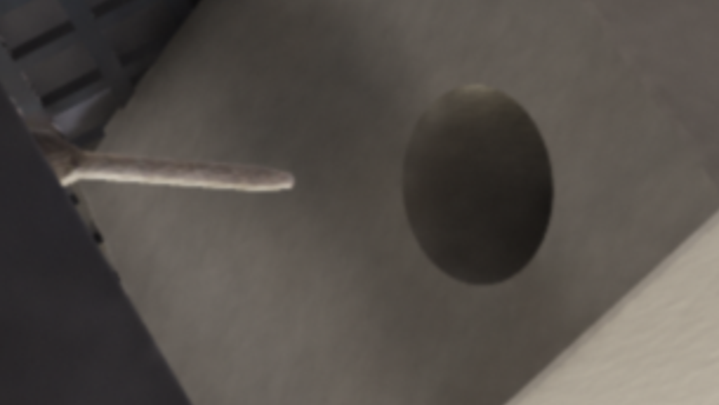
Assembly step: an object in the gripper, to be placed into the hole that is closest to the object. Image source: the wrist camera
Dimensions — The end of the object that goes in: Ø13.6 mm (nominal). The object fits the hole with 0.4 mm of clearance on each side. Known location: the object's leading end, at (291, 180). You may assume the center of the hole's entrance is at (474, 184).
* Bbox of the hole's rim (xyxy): [402, 85, 553, 285]
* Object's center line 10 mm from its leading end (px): (179, 171)
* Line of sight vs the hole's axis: 43.4 deg
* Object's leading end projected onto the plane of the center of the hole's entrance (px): (525, 195)
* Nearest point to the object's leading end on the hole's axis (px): (244, 168)
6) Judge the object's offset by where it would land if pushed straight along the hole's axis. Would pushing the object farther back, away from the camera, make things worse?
No
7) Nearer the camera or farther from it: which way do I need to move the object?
Farther from it.
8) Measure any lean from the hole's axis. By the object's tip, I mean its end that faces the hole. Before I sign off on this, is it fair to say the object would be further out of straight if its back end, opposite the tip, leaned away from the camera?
No
